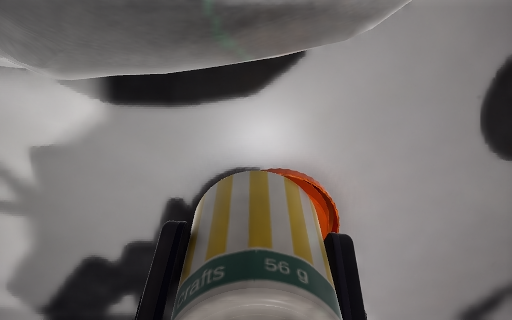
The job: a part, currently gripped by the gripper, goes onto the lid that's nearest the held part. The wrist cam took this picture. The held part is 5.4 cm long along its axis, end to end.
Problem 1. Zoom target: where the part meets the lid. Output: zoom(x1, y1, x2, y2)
zoom(110, 10, 420, 320)
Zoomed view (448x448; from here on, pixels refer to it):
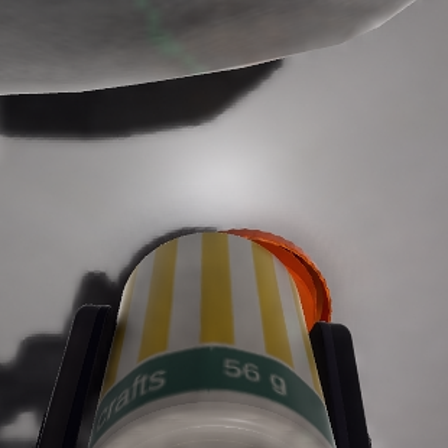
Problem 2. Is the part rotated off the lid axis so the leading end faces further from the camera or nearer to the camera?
Further
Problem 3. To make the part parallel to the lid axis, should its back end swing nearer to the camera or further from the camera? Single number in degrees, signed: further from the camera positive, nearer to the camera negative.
7
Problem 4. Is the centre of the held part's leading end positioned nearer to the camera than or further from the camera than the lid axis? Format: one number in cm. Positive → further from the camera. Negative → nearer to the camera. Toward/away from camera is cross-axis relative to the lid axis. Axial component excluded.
-0.77
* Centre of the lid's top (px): (240, 321)
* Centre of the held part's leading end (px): (210, 317)
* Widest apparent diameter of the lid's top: 151 px
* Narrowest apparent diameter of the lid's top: 123 px
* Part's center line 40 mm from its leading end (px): (211, 442)
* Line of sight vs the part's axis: 30°
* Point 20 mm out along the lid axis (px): (247, 374)
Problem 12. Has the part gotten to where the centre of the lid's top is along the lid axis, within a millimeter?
No
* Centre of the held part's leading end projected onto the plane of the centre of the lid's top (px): (210, 300)
